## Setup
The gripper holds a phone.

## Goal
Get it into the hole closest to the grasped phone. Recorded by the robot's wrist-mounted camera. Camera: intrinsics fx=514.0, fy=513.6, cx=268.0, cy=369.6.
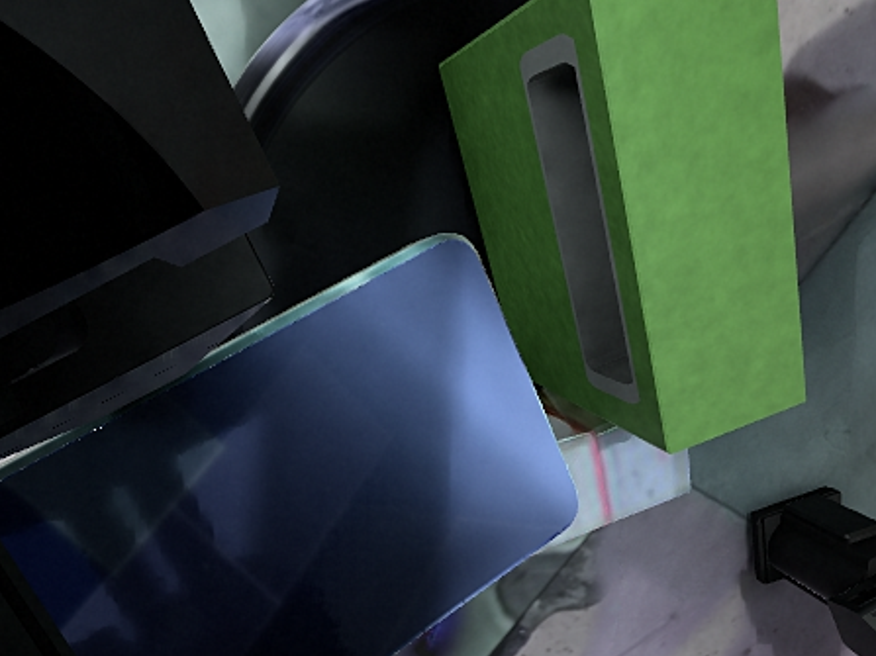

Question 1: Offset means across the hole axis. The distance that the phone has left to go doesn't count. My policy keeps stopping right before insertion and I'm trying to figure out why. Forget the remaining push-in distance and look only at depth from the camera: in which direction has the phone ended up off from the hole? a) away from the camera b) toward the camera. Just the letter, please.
b
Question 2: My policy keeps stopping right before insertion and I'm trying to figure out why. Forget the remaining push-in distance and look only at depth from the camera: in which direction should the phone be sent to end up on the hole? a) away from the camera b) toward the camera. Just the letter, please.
a
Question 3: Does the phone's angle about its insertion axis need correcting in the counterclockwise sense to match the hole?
No.
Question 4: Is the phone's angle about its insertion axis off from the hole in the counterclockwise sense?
Yes.
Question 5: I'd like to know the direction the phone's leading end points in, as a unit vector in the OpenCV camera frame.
[0.86, -0.48, 0.20]
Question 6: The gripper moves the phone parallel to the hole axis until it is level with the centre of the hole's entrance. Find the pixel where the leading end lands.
(644, 321)
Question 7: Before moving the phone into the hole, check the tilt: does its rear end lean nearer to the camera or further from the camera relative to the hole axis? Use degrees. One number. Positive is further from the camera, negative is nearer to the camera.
-13
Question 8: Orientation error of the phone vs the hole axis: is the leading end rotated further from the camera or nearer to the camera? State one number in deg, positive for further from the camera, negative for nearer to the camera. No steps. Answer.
13
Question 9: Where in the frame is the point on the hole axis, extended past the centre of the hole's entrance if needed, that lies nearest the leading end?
(461, 287)
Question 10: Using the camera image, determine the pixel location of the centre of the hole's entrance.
(581, 237)
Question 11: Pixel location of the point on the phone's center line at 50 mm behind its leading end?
(352, 475)
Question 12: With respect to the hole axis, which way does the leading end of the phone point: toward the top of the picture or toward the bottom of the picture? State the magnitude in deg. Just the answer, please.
up, 8°
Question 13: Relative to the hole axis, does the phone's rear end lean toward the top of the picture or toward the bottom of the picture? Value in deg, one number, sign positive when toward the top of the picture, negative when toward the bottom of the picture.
-8
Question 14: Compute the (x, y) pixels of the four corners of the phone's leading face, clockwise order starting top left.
(441, 243), (474, 233), (586, 503), (547, 489)
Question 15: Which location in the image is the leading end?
(514, 373)
